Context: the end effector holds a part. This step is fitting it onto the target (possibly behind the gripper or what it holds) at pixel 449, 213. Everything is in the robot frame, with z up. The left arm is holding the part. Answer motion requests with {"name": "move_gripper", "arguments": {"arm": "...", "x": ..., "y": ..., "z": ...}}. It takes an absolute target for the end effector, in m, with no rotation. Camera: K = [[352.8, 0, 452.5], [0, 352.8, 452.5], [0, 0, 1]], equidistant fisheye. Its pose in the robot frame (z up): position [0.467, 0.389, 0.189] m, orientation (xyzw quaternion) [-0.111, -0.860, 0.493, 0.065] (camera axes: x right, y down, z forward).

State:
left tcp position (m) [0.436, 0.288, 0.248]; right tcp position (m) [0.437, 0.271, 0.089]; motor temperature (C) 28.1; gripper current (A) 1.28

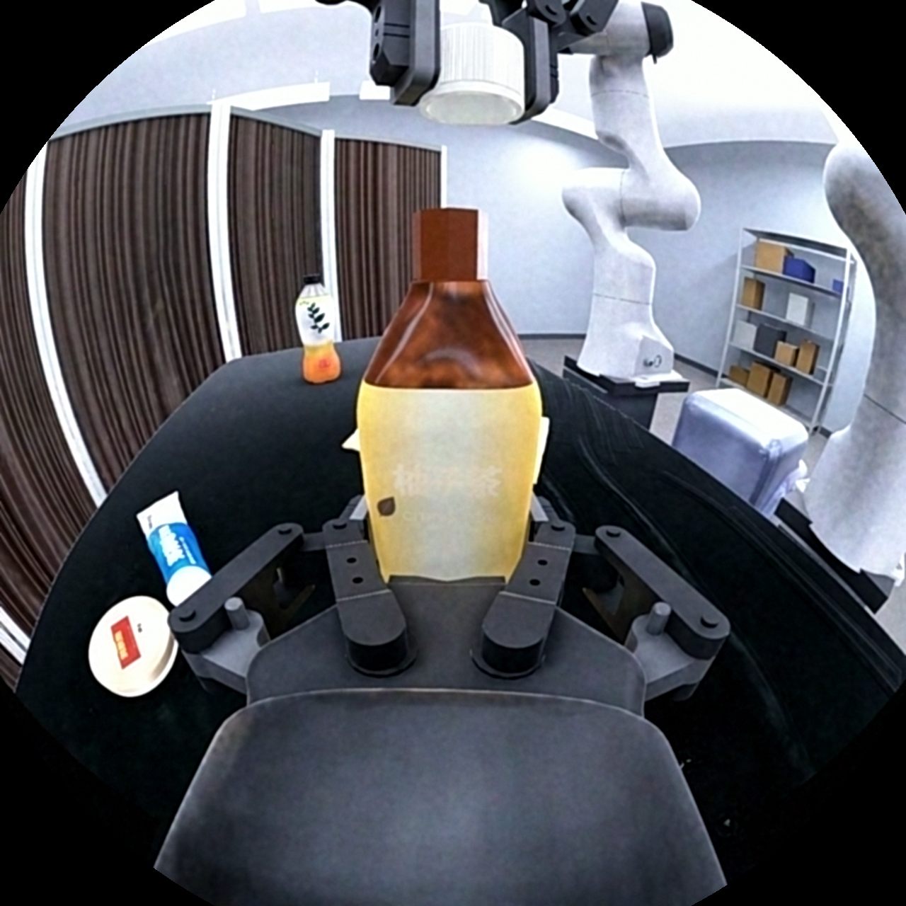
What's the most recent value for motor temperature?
28.1 C
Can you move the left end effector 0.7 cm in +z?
{"name": "move_gripper", "arguments": {"arm": "left", "x": 0.436, "y": 0.288, "z": 0.255}}
